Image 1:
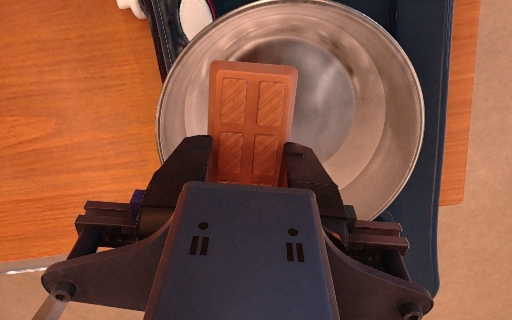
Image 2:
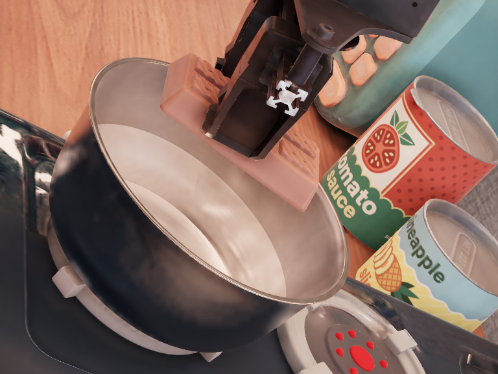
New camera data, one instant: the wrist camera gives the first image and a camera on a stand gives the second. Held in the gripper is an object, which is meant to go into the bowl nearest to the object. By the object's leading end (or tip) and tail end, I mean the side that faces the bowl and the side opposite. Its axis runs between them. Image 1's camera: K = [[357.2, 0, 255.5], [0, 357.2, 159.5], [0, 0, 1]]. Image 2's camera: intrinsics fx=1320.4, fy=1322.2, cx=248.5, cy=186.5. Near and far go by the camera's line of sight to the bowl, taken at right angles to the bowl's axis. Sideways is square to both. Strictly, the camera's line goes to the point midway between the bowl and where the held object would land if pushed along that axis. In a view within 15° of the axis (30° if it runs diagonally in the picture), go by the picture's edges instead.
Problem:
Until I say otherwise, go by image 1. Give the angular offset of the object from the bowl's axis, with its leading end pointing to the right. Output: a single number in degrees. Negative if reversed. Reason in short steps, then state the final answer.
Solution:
Leading end at (248, 144)
10 mm back along its center line: (247, 152)
If it were straight, that would be at (247, 153)
The difference has a component of 0.3 px to the right
At about 2.49 px/mm, that's 0.3 / 2.49 = 0.1 mm
Its tail end leans asin(0.1 / 10) = 1° that way, so its leading end points to the left
So: -1

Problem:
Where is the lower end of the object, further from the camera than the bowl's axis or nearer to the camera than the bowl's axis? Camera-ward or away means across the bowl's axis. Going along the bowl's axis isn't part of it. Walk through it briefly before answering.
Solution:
Image 1: leading end at (248, 144), bowl at (289, 141)
Image 2: leading end at (235, 138), bowl at (225, 174)
Let g be the gap along the axis, d the offset away from image 1's camera, and s the offset to the right in image 1
s ≈ -17.8 mm
In image 1 it looks -2.7 mm out along the axis: 0.36 g + 0.92 d + 0.14 s = -2.7
In image 2 it looks 12.7 mm out along the axis: 0.89 g - 0.22 d - 0.41 s = 12.7
Solving: g = 5.5 mm, d = -2.4 mm
So: nearer

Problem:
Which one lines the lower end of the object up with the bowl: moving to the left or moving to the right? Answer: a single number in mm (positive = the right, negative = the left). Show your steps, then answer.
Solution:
Leading end at (248, 144), bowl at (289, 141)
Gap along the axis ≈ 5.5 mm
Pushed straight in, it lands at (248, 139)
Its miss has a component of 40.3 px to the left
Scale that way ≈ 2.26 px/mm
Offset = 40.3 / 2.26 = 17.8 mm
So: 17.8
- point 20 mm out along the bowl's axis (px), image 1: (293, 159)
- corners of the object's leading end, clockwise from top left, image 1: (210, 59), (298, 66), (280, 216), (204, 211)
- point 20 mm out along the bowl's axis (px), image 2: (258, 137)
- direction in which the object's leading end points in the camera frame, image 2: [-0.64, 0.63, 0.45]
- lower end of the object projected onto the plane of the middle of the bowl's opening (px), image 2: (226, 148)
